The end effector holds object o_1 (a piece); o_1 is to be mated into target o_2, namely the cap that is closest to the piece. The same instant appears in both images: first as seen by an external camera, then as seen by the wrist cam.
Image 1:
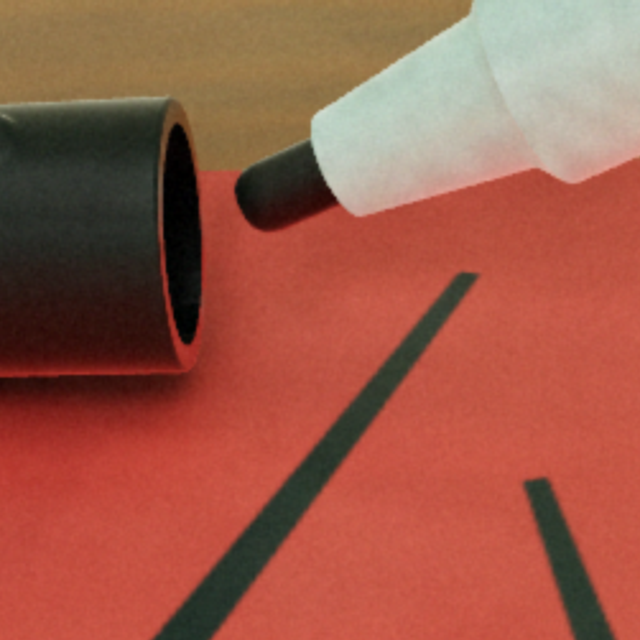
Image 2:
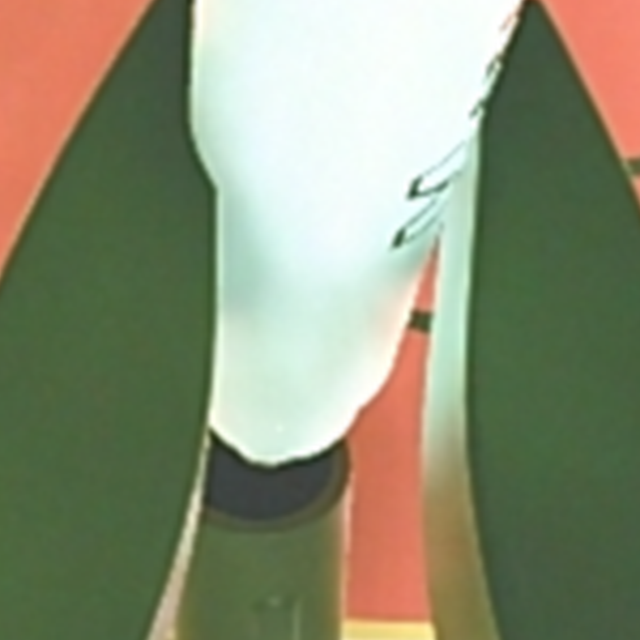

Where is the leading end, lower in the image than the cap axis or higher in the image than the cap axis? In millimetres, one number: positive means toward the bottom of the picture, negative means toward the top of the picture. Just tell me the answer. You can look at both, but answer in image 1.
-1

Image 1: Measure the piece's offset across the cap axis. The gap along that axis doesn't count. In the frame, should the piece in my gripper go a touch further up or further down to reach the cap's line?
down

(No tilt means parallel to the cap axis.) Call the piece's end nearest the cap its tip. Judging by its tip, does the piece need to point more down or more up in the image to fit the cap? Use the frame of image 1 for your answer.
up

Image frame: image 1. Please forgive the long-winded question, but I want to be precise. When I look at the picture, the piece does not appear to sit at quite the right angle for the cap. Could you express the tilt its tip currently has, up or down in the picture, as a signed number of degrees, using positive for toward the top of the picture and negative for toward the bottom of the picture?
-20.2°

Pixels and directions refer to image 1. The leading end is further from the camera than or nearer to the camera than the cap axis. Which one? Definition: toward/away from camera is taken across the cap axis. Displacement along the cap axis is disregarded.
nearer

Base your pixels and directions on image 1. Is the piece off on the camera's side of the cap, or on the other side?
the camera's side

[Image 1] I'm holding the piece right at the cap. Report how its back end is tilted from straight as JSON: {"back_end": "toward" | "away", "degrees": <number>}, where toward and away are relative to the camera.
{"back_end": "toward", "degrees": 15.1}

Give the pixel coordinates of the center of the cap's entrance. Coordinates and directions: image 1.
(182, 234)

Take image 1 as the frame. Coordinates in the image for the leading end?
(246, 206)

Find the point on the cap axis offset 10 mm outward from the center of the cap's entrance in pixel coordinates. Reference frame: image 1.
(362, 228)

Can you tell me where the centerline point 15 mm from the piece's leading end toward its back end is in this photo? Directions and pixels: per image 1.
(484, 100)

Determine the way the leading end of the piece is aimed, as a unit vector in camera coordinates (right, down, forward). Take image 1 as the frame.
[-0.87, 0.33, 0.35]

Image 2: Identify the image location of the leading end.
(263, 445)

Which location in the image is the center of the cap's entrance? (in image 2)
(257, 459)

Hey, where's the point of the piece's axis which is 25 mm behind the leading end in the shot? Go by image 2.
(284, 344)

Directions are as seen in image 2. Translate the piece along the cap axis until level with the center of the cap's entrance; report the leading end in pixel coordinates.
(263, 478)

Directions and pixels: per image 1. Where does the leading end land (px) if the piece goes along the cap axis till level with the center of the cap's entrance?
(177, 209)
